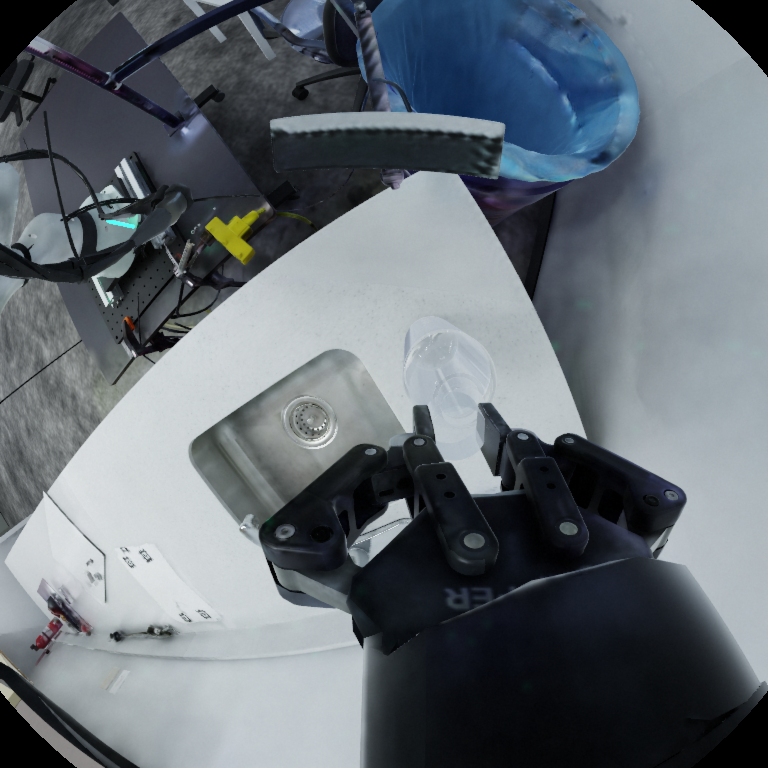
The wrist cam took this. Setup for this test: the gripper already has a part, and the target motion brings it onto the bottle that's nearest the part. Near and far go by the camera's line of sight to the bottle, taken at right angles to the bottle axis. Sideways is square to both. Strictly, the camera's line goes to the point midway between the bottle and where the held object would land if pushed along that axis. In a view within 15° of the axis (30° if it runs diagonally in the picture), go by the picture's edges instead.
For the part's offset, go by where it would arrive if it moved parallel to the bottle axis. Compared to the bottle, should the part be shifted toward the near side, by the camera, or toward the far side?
Toward the far side, 5 mm.
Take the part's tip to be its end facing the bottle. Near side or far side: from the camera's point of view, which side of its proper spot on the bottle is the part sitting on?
Near side
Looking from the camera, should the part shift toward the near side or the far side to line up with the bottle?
Far side
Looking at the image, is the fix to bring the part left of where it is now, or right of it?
The fix is to bring it right.
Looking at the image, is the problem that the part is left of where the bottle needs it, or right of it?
It's left of it.
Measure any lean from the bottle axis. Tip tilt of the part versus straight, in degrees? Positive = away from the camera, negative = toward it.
-6°
